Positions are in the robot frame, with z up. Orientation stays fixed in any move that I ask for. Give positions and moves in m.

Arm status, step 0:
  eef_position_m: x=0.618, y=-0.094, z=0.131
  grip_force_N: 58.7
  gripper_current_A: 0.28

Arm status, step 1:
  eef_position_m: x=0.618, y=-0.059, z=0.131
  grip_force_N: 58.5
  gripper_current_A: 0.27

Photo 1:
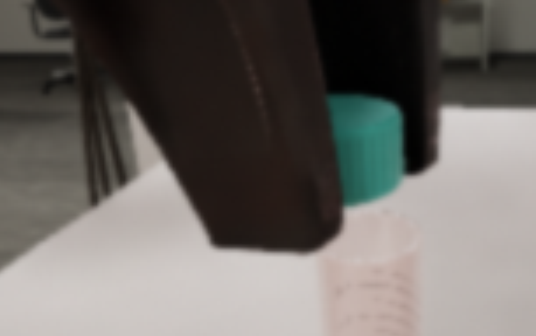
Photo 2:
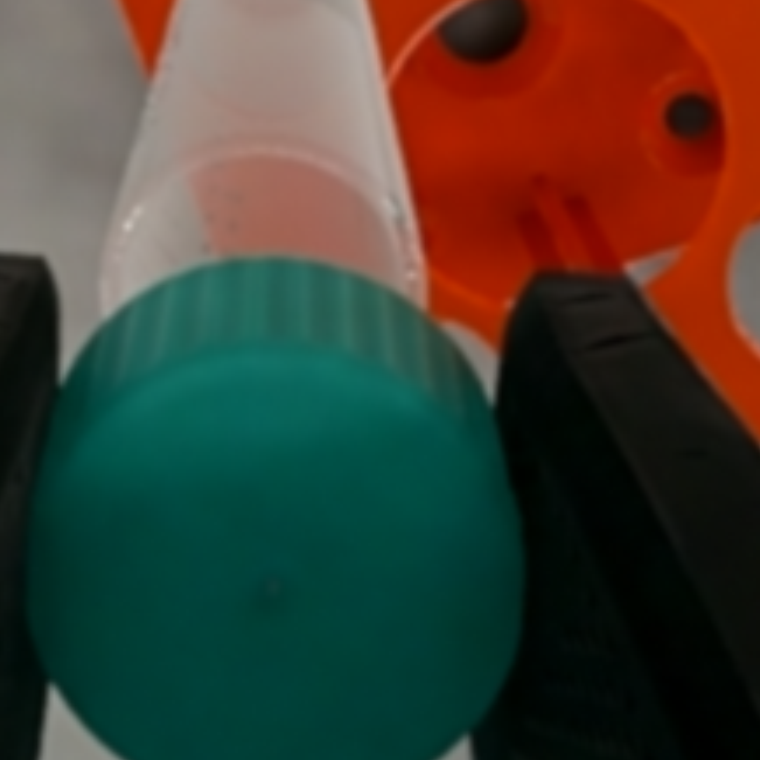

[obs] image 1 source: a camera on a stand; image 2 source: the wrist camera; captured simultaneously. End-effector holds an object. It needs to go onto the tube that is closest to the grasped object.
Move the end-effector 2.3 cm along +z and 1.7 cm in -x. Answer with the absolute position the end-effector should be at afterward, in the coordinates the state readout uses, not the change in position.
x=0.601, y=-0.059, z=0.154
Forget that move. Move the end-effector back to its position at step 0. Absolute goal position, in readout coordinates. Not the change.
x=0.618, y=-0.094, z=0.131
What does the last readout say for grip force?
58.5 N
